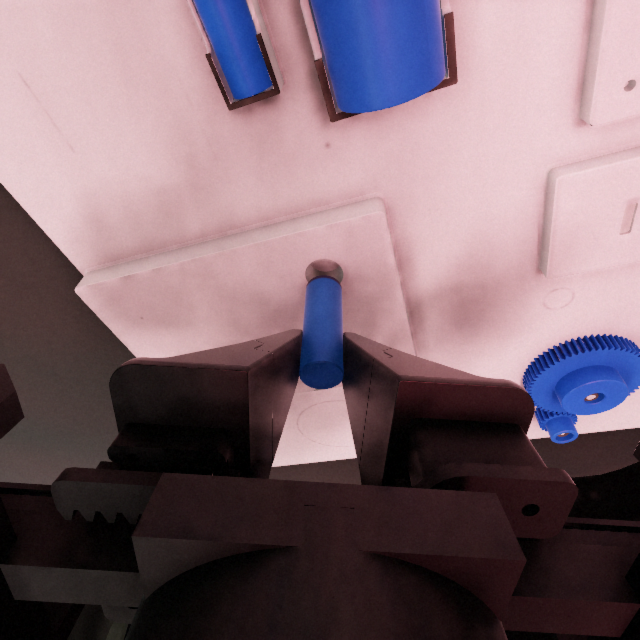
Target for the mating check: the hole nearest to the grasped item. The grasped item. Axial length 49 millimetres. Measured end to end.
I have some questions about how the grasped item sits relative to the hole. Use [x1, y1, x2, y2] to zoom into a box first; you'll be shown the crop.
[250, 230, 420, 400]
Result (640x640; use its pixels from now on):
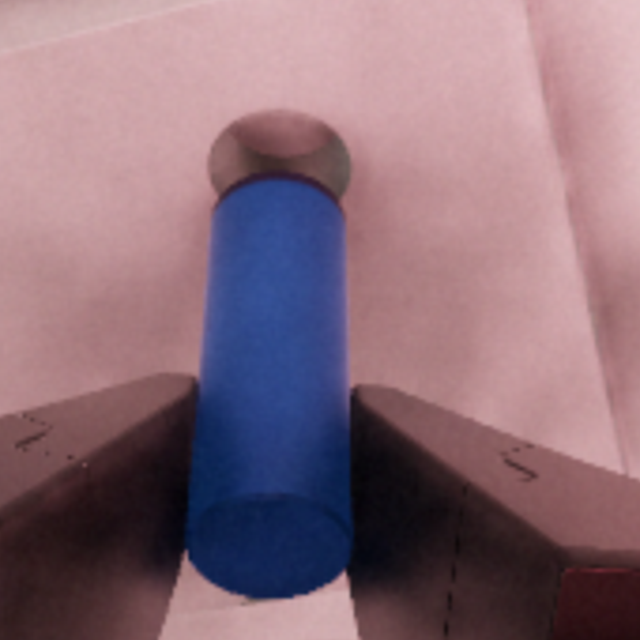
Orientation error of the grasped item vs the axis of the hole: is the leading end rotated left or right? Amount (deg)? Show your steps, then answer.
Leading end at (278, 222)
30 mm back along its center line: (274, 404)
If it were straight, that would be at (268, 406)
The difference has a component of 5.6 px right
At about 9.64 px/mm, that's 5.6 / 9.64 = 0.6 mm
Its rear end leans asin(0.6 / 30) = 1° that way, so its leading end points left
Answer: left, 1°
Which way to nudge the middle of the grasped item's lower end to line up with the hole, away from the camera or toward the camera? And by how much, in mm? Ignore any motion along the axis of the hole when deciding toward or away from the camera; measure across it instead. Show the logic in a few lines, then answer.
Leading end at (278, 222), hole at (279, 169)
Gap along the axis ≈ 3.9 mm
Pushed straight in, it lands at (279, 201)
Its miss has a component of 32.0 px away from the camera
Scale that way ≈ 6.65 px/mm
Offset = 32.0 / 6.65 = 4.8 mm
Answer: toward, 4.8 mm
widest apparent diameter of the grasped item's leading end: 136 px
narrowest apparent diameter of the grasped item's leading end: 105 px
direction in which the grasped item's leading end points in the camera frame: [0.02, -0.69, 0.73]
